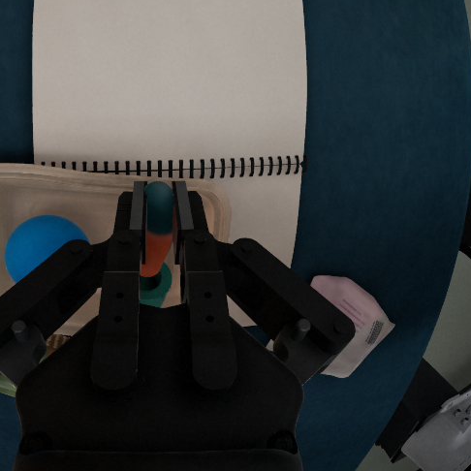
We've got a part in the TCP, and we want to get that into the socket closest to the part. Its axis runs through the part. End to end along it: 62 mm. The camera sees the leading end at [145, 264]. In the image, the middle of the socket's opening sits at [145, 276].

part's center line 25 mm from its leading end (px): [153, 237]
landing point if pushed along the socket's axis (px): [141, 277]
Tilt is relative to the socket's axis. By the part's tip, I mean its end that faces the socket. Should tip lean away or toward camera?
away
